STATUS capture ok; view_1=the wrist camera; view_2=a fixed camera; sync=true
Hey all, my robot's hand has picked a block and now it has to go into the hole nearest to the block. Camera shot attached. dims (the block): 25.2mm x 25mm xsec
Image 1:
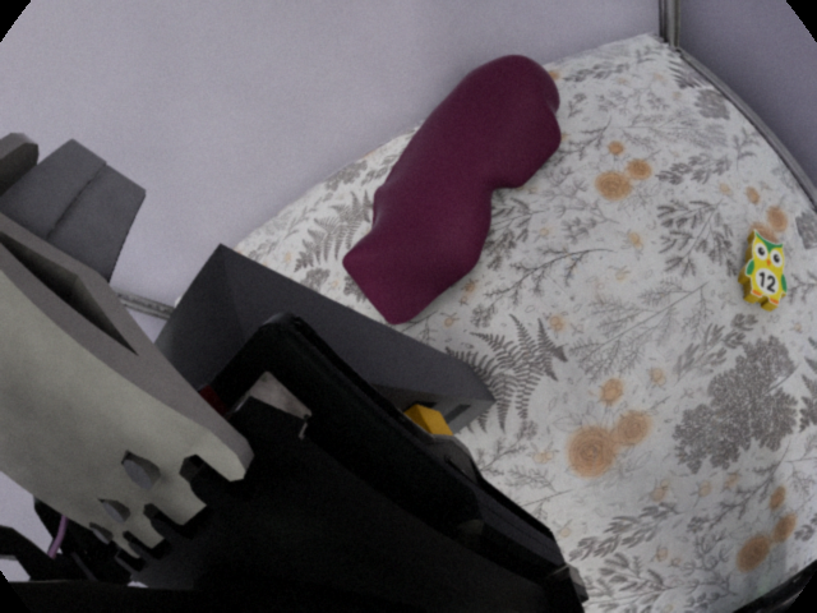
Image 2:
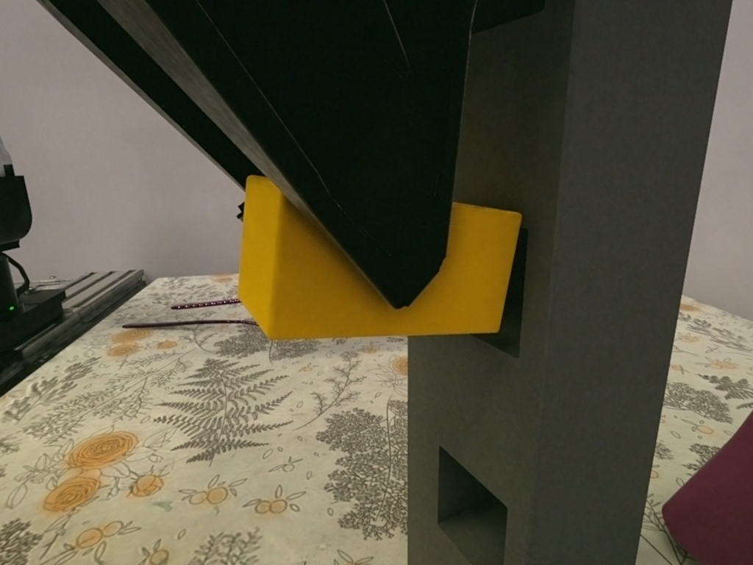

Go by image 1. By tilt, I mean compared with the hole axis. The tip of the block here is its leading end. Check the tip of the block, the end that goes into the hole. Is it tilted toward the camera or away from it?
Away from it

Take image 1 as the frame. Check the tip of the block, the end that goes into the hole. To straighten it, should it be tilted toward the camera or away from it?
Toward the camera

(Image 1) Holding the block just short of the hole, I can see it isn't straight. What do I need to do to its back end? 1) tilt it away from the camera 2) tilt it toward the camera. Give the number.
1

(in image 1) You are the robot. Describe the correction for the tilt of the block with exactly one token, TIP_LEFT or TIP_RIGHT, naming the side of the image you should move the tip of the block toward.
TIP_LEFT

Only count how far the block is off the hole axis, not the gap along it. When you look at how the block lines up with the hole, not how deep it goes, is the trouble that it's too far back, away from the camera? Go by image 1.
No

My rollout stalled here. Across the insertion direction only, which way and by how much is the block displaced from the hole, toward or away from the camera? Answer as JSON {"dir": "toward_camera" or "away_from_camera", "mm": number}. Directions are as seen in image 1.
{"dir": "toward_camera", "mm": 6.1}

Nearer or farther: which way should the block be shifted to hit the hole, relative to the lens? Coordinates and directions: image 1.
Farther
